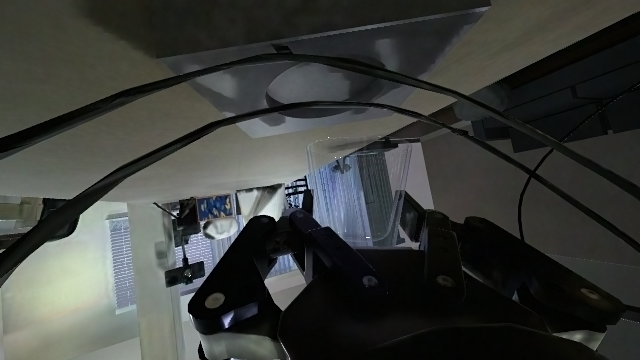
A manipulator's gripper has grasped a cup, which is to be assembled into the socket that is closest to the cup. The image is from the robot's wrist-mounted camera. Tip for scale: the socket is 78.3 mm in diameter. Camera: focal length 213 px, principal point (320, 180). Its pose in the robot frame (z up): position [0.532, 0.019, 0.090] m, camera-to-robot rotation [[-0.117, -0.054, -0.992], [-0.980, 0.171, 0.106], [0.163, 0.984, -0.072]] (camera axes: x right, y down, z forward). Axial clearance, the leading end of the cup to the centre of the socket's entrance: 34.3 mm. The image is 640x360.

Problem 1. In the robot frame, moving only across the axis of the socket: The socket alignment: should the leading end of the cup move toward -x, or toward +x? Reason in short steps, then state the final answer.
Move to the right ≈ -13.7 mm, along [0.04, -1.00, 0.00]
Move away from the viewer ≈ -24.0 mm, along [-1.00, -0.04, 0.00]
x: -13.7 × 0.04 + -24.0 × -1.0 = 23.5 mm
Answer: +x
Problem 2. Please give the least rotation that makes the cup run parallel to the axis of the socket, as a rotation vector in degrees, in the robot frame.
[11, -1, 0]
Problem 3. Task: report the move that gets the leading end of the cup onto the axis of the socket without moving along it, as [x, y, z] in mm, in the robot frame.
[23.4, 14.7, 0.0]
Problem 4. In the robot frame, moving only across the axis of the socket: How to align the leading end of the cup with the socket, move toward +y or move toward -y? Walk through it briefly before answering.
Move to the right ≈ -13.7 mm, along [0.04, -1.00, 0.00]
Move away from the viewer ≈ -24.0 mm, along [-1.00, -0.04, 0.00]
y: -13.7 × -1.0 + -24.0 × -0.04 = 14.7 mm
Answer: +y
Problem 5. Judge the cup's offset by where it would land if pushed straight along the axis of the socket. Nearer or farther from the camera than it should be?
farther
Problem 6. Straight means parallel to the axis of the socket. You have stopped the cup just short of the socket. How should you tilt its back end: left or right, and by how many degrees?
Right, 11°
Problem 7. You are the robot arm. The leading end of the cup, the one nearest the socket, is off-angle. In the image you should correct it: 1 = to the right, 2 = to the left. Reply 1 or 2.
2
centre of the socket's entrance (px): (326, 94)
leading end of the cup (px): (356, 148)
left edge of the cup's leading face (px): (306, 149)
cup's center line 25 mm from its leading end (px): (356, 182)
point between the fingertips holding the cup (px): (352, 197)
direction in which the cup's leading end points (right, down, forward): [0.02, -1.00, 0.07]
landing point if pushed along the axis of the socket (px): (348, 104)
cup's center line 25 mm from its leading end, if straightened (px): (362, 182)
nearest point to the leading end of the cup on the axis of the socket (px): (335, 146)
